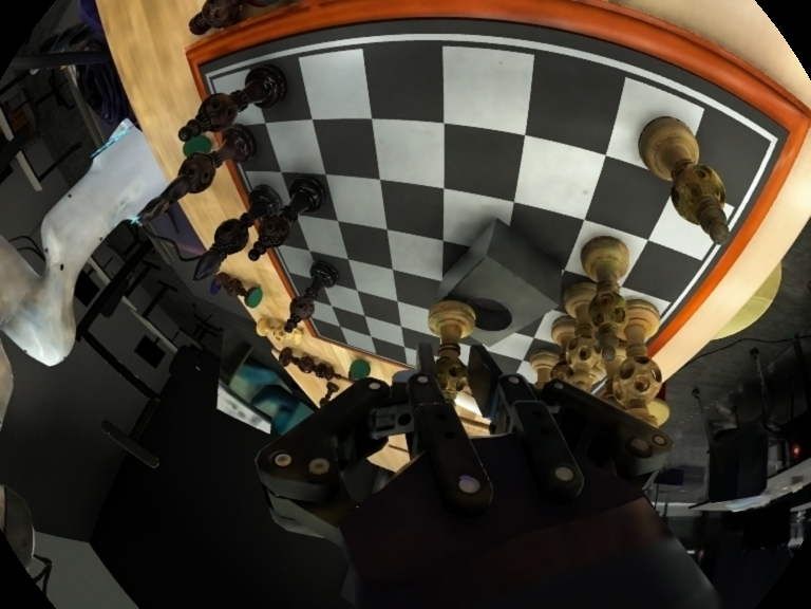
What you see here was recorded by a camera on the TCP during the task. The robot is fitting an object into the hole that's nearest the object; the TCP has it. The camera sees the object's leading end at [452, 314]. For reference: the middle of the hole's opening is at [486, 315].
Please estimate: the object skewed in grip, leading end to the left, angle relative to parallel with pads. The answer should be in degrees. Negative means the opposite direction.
-8
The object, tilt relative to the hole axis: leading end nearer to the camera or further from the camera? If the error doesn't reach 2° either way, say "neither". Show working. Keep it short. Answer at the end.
If it were straight, the object would be seen about 56° from end-on
It's seen about 52° from end-on
Its rear end leans 56 - 52 = 4° nearer to the camera, so its leading end points further from the camera
=> further
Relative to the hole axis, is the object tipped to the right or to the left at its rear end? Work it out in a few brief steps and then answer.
Leading end at [452, 314]
50 mm back along its center line: [446, 391]
If it were straight, that would be at [424, 388]
The difference has a component of 22.1 px to the right
At about 1.92 px/mm, that's 22.1 / 1.92 = 11.5 mm
Its rear end leans asin(11.5 / 50) = 13° that way, so its leading end points to the left
=> right
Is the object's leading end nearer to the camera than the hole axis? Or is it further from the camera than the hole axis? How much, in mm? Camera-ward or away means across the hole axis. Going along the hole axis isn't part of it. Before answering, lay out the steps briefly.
Leading end at [452, 314], hole at [486, 315]
Gap along the axis ≈ 6.3 mm
Pushed straight in, it lands at [455, 306]
Its miss has a component of 1.3 px further from the camera
Scale that way ≈ 0.97 px/mm
Offset = 1.3 / 0.97 = 1.3 mm
=> 1.3 mm further
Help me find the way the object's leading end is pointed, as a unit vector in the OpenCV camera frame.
[0.14, -0.77, 0.63]
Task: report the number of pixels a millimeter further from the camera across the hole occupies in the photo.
1.0
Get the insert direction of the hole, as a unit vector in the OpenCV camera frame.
[0.37, -0.76, 0.54]
